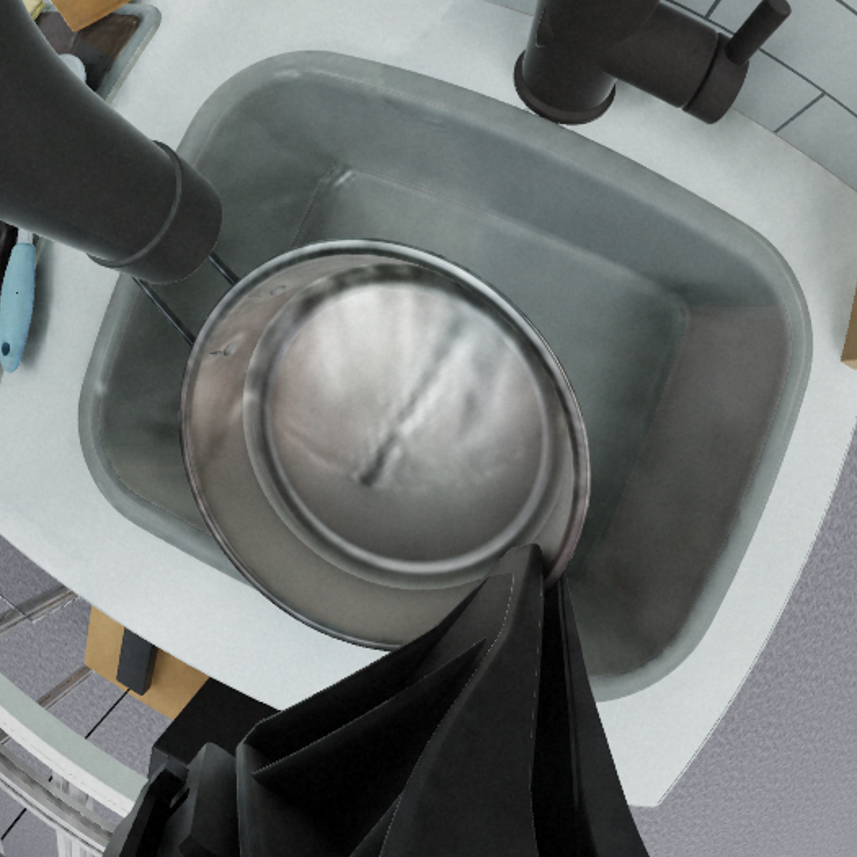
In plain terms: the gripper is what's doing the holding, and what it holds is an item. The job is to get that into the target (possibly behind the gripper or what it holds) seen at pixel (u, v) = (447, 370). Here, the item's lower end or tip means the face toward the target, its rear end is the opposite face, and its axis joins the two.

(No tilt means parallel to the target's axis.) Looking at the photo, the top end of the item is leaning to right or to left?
left
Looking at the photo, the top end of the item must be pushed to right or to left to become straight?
right
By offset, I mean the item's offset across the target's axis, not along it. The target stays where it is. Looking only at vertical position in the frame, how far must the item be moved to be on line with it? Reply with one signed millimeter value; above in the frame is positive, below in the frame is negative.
+17.5 mm
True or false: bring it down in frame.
False
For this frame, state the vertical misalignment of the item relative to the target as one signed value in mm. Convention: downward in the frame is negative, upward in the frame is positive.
-17.5 mm
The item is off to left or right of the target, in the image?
Left
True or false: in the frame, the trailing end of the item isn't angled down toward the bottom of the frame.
False
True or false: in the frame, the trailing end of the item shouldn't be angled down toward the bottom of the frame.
True
